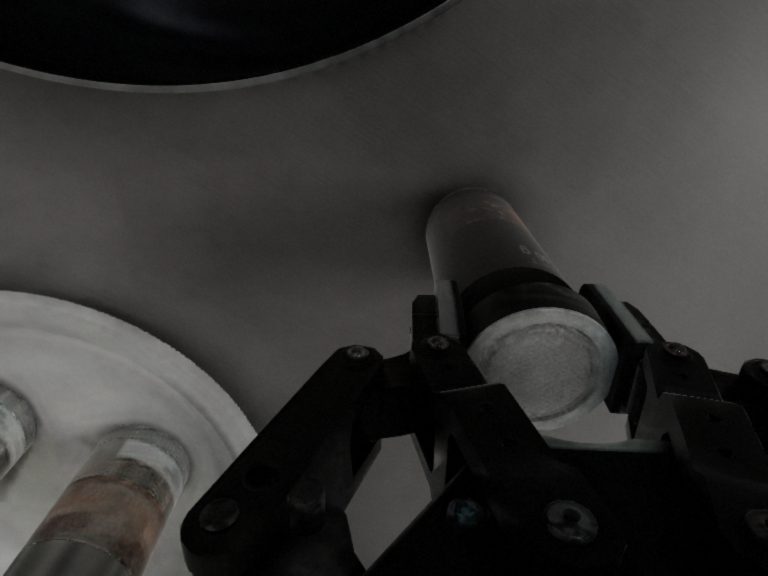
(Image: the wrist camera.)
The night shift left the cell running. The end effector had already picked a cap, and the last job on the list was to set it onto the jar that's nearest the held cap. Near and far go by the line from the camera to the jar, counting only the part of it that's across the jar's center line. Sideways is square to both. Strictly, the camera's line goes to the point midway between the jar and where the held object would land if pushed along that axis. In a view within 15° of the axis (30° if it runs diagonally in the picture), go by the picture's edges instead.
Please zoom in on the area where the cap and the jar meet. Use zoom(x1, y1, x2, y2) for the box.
zoom(360, 210, 670, 520)
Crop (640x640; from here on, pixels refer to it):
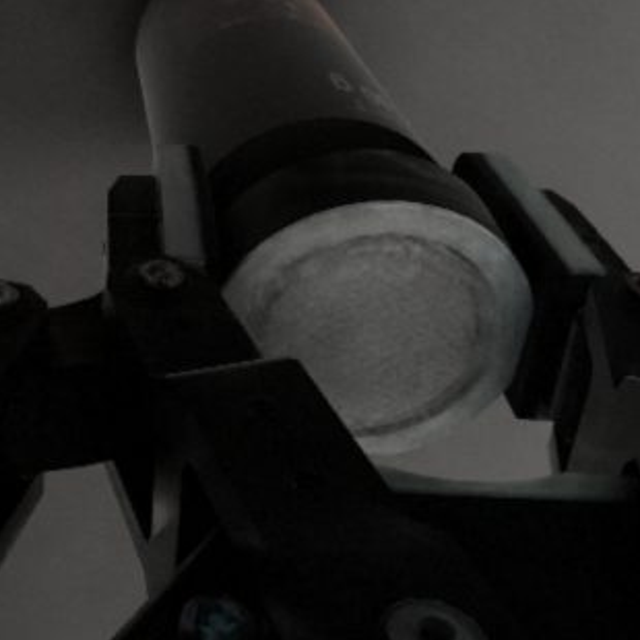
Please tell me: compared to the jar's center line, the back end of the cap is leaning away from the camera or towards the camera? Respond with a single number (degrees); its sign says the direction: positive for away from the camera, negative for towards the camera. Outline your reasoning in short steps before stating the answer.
Leading end at (345, 280)
10 mm back along its center line: (362, 327)
If it were straight, that would be at (364, 321)
The difference has a component of 5.3 px away from the camera
At about 6.58 px/mm, that's 5.3 / 6.58 = 0.8 mm
Its back end leans asin(0.8 / 10) = 5° that way, so its leading end points towards the camera
So: 5
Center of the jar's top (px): (317, 248)
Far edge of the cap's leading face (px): (392, 383)
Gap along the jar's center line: 8.8 mm
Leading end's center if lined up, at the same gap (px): (331, 280)
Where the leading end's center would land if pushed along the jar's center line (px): (331, 247)
